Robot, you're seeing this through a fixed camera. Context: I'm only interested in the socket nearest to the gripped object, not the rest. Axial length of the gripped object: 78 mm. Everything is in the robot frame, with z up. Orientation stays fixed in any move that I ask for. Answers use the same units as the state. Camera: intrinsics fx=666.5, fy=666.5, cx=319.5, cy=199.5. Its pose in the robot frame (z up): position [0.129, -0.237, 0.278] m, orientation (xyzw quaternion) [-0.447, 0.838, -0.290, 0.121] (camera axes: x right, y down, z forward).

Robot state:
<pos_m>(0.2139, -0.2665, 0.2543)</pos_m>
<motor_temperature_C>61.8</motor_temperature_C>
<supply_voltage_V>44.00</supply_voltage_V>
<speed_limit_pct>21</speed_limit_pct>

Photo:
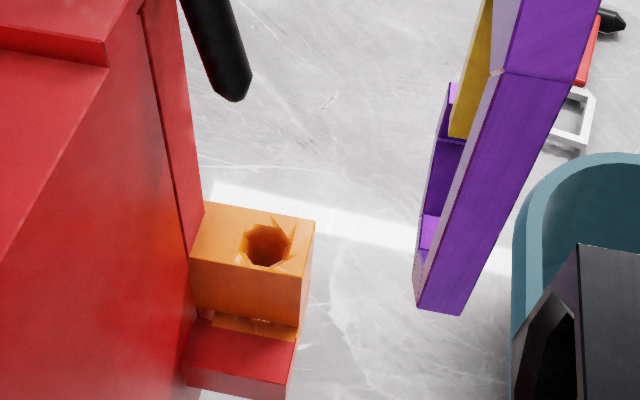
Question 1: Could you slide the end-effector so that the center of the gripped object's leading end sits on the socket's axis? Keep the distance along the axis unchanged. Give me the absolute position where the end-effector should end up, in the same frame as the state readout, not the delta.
(0.2109, -0.2697, 0.2543)
